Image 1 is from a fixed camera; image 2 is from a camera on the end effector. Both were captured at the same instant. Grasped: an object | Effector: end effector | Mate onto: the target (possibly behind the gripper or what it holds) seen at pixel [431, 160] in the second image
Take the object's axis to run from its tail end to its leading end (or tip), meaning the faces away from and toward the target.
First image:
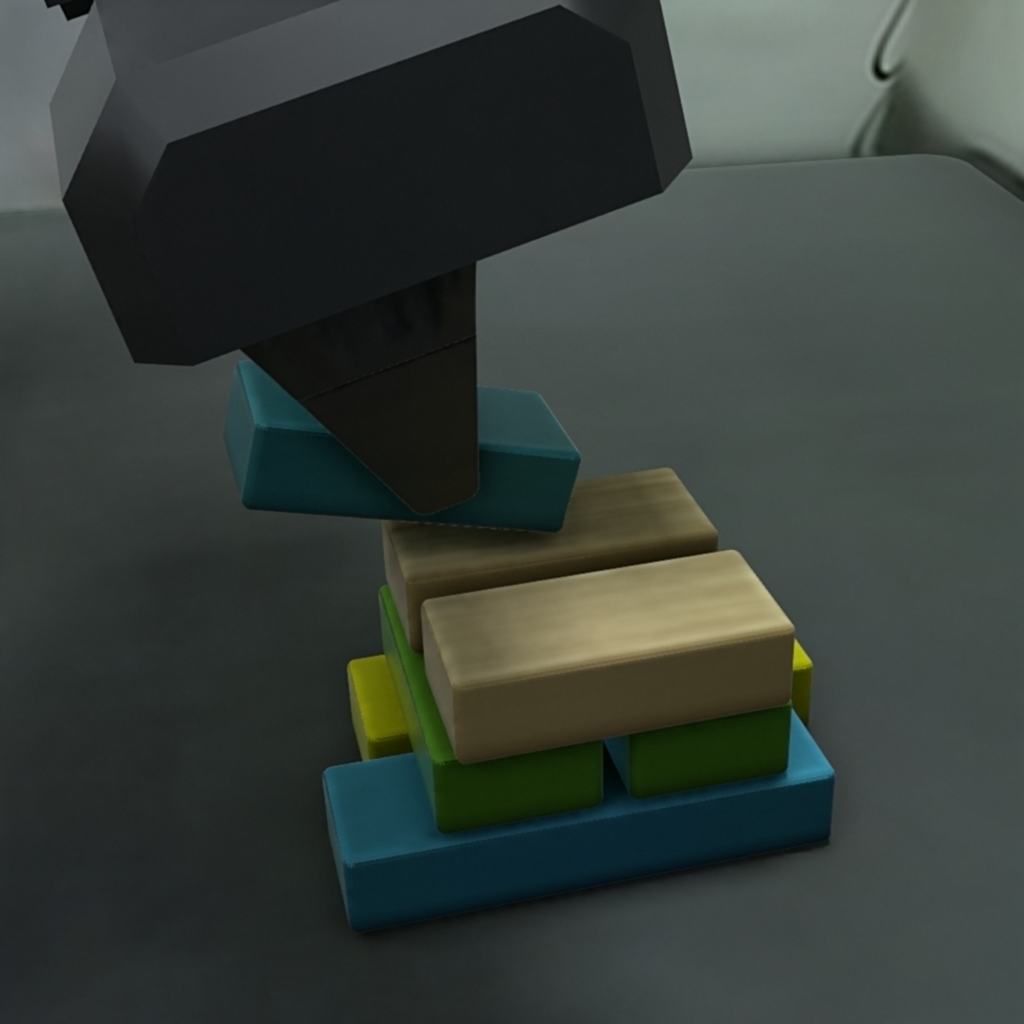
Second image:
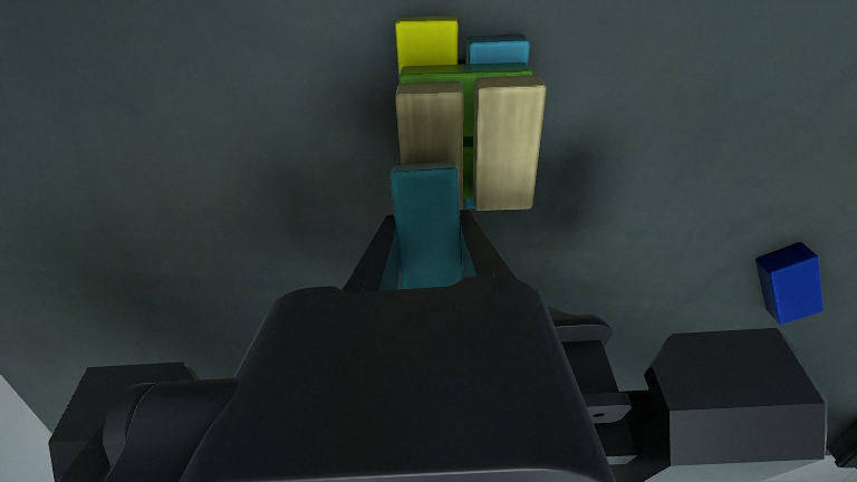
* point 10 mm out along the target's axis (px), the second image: (431, 171)
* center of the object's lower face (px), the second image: (429, 225)
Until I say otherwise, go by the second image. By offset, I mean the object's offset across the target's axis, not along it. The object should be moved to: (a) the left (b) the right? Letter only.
b
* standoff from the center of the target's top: 9 mm
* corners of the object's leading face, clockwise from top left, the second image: (392, 165), (455, 160), (461, 279), (405, 283)
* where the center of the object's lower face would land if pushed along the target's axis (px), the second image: (429, 213)
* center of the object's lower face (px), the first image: (391, 488)
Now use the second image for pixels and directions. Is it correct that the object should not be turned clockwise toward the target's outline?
No
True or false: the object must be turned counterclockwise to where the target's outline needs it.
False
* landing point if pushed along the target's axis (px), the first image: (394, 535)
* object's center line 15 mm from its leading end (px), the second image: (428, 237)
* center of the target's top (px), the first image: (546, 518)
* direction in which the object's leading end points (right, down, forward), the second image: [0.01, -0.36, 0.93]
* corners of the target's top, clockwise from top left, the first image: (378, 506), (672, 462), (722, 530), (405, 581)
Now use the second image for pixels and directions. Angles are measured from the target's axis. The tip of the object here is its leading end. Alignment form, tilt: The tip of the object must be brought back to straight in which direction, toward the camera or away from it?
The tip must be brought back 16° toward the camera.
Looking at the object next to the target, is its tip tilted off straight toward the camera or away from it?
Its tip is tilted off away from the camera.
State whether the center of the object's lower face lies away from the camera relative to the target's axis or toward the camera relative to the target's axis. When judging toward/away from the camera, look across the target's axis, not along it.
away
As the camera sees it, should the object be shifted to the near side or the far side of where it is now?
the near side
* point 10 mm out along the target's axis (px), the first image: (545, 468)
